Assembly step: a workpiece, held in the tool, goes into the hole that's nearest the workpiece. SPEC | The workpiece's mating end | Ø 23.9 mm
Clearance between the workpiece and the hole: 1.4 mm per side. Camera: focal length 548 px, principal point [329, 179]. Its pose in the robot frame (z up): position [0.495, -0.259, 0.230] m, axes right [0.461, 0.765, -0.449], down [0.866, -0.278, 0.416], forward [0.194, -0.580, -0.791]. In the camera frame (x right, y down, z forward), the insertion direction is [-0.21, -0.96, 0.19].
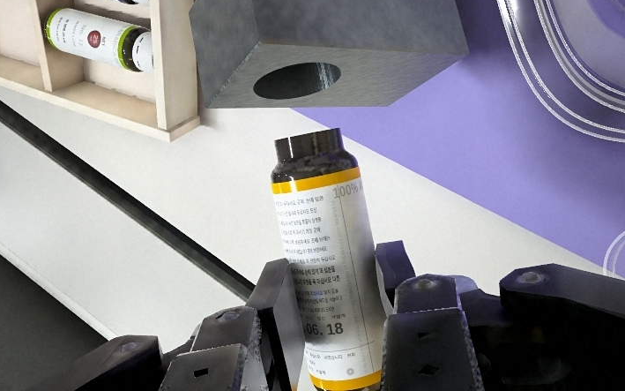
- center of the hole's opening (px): [297, 82]
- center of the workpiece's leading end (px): [306, 134]
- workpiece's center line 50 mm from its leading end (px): [342, 313]
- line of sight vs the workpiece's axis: 89°
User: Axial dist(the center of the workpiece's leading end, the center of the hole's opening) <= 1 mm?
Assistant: no
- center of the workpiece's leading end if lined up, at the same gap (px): [311, 145]
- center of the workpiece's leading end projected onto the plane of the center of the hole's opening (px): [292, 65]
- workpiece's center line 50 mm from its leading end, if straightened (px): [346, 322]
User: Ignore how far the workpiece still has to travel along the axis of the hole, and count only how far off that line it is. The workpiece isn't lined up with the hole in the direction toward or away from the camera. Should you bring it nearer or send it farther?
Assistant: Farther
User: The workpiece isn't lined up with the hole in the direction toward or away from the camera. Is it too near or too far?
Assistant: Too near
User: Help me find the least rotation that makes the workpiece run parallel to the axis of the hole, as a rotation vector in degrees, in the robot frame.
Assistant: [-4, -11, 9]
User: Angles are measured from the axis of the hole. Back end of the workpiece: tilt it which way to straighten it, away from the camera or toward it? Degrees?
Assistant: Toward the camera, 15°
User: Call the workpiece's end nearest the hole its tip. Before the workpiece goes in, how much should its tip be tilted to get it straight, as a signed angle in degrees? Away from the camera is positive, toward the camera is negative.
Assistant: +15°
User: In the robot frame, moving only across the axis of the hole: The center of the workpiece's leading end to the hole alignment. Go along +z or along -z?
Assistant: -z
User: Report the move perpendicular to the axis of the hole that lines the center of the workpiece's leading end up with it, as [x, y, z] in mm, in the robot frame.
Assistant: [4.8, -7.6, -9.5]
